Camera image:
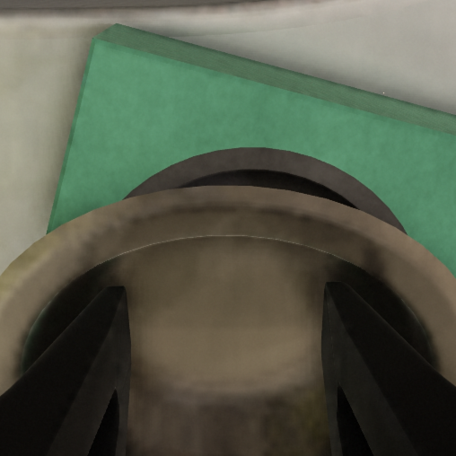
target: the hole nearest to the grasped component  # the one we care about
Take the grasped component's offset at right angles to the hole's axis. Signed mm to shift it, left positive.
-3.7 mm
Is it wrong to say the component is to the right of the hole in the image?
Yes
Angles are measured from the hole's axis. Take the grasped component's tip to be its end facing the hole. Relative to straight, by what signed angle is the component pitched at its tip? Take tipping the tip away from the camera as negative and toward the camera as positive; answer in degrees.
+19°
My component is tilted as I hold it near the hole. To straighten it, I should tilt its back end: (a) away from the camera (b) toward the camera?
b
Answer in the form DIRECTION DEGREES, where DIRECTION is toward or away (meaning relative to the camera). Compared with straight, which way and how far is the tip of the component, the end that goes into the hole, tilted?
toward 19
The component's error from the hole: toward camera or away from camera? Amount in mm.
Toward camera, 10.6 mm.
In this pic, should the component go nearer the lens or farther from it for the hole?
Farther
